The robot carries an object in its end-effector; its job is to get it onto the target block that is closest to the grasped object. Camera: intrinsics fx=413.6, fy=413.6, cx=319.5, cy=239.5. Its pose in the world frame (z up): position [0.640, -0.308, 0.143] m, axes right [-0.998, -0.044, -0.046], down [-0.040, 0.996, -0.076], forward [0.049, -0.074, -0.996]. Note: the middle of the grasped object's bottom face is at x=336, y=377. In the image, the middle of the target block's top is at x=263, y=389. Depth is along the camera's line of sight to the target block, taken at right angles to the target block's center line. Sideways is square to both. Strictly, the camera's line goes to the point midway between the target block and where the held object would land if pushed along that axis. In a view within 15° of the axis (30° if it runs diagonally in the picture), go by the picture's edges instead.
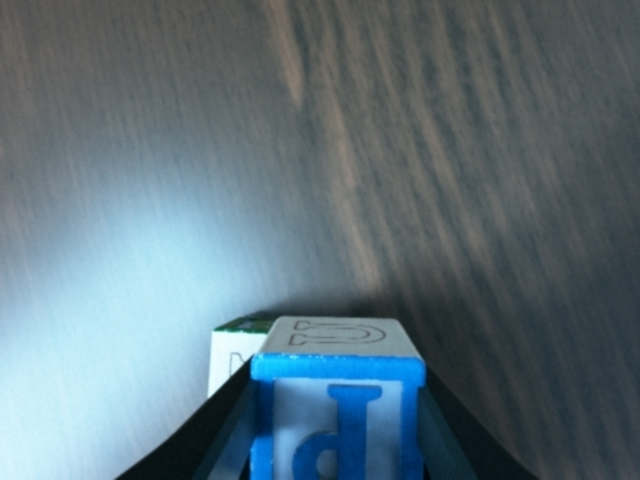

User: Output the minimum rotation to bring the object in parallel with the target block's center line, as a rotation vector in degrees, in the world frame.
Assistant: [7, 1, 0]
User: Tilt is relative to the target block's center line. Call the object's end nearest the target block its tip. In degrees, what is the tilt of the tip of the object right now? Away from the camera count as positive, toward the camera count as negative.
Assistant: -6°
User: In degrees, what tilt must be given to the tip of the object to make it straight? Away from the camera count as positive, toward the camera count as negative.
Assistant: +6°
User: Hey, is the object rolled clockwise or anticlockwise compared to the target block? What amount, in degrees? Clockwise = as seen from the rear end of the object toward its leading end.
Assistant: 1 degree anticlockwise
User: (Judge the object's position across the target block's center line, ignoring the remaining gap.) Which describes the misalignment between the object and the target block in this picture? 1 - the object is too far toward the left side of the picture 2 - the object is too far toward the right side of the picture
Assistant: 2
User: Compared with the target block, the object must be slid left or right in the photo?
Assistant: Left
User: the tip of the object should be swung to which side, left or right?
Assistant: right
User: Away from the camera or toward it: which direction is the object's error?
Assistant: Toward the camera.
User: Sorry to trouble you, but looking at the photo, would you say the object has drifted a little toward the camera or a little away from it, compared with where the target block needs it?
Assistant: toward
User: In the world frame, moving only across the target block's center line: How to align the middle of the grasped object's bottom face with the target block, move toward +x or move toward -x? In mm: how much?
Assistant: 19 mm +x
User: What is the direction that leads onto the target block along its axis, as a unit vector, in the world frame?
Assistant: [0.00, 0.00, -1.00]
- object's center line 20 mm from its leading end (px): x=336, y=415
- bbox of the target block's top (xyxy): [203, 327, 322, 452]
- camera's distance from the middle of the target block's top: 11.8 cm
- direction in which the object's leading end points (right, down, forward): [0.04, -0.04, 1.00]
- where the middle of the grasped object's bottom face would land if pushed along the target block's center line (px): x=336, y=370
